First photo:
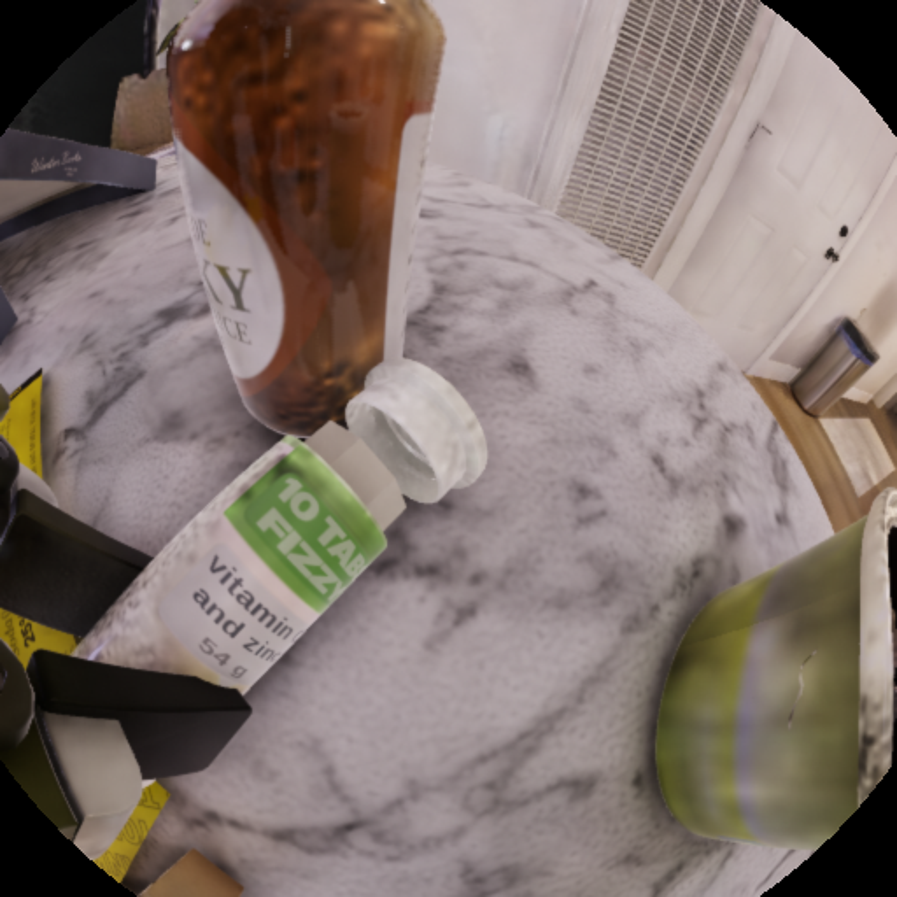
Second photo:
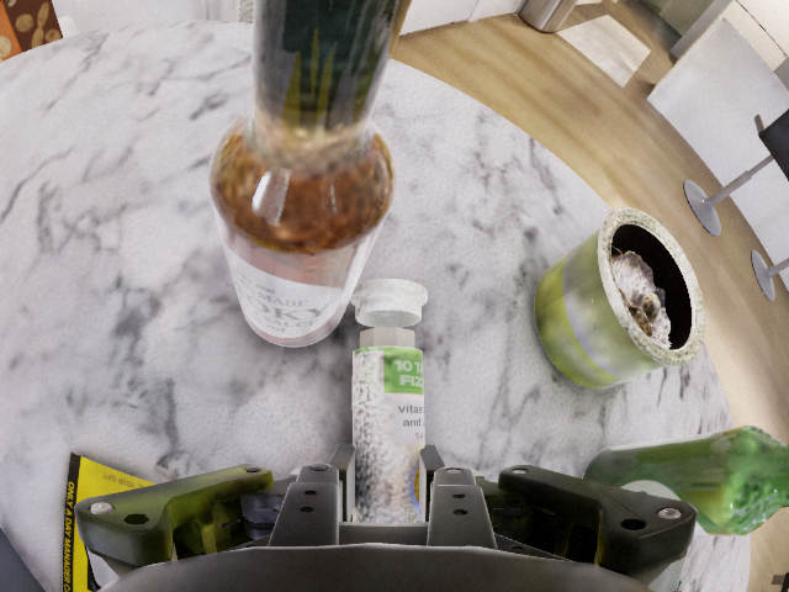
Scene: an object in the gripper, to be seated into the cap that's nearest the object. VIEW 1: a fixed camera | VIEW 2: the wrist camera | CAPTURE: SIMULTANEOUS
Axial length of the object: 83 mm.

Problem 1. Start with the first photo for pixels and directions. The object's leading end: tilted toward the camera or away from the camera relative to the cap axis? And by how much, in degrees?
Toward, 1 deg
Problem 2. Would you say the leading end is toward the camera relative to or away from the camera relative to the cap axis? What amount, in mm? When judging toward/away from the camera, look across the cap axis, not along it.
Toward, 1.9 mm
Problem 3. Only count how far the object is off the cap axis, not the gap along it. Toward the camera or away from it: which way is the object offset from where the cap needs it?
Toward
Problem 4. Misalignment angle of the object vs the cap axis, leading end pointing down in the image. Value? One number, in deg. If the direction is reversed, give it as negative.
0
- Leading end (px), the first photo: (363, 467)
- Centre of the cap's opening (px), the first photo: (389, 454)
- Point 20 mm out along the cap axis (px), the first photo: (321, 518)
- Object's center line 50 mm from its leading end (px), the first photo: (184, 640)
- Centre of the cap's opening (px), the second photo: (388, 319)
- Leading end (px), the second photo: (387, 333)
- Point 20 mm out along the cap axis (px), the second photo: (388, 365)
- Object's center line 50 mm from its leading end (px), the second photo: (388, 454)
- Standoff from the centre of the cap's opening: 7.0 mm
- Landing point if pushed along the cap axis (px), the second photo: (387, 317)
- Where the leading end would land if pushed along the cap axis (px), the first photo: (386, 446)
